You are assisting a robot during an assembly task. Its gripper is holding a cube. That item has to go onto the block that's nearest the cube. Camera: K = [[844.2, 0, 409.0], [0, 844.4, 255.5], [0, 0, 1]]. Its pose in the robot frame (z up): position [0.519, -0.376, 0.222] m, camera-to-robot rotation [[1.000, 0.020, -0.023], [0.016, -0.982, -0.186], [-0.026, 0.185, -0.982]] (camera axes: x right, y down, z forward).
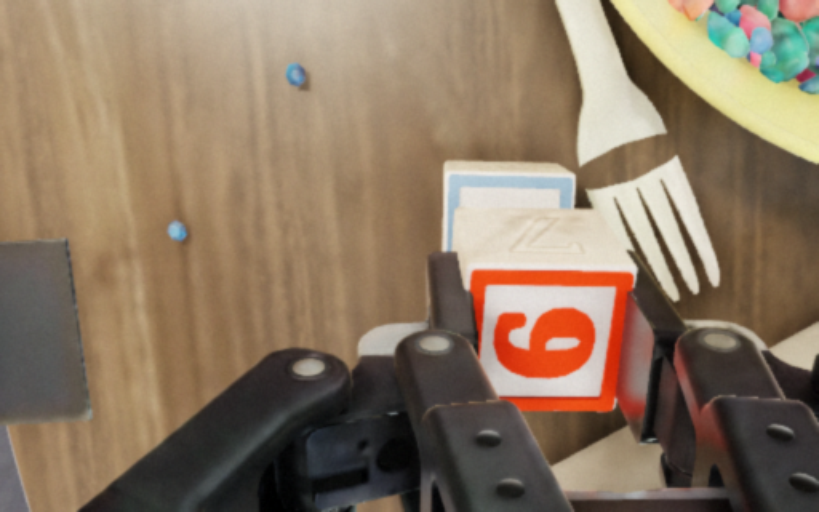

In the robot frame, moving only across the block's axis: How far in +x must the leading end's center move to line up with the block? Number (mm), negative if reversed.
-1.3

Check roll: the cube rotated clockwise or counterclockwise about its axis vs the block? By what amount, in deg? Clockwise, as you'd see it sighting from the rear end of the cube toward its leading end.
1° clockwise

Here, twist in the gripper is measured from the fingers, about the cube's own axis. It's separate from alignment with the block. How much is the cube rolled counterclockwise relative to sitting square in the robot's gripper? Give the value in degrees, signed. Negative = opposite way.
-2

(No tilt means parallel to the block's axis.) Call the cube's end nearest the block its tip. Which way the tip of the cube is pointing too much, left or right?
It points too much to the left.

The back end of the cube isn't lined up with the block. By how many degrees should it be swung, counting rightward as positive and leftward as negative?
-3°

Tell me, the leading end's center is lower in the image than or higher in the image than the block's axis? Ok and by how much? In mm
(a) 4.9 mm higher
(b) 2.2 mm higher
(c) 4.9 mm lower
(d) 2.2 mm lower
c

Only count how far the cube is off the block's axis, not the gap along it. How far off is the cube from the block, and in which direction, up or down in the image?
4.9 mm down

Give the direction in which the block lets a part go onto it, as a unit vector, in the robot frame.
[0.00, 0.00, -1.00]

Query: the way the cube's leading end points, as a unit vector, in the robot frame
[-0.06, 0.22, -0.97]

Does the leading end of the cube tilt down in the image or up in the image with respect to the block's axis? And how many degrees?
13° up

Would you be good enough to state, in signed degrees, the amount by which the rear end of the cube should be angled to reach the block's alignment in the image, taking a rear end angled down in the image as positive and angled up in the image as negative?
-13°

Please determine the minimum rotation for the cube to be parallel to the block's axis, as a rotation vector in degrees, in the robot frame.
[-13, -3, 0]

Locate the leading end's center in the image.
[520, 273]

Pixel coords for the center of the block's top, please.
[508, 238]

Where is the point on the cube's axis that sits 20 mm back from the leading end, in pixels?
[536, 317]

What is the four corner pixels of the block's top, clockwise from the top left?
[447, 174], [574, 176], [567, 300], [445, 297]

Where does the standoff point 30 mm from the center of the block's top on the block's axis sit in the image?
[522, 263]

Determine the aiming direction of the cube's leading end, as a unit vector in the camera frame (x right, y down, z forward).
[-0.03, -0.40, 0.92]

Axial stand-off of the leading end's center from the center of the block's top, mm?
Unclear from nearly end-on: about 4 to 25 mm. A side view would settle it.

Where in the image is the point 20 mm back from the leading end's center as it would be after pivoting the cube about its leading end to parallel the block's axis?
[531, 295]

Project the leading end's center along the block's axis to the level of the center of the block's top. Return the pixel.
[513, 259]

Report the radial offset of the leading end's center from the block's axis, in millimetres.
5.1
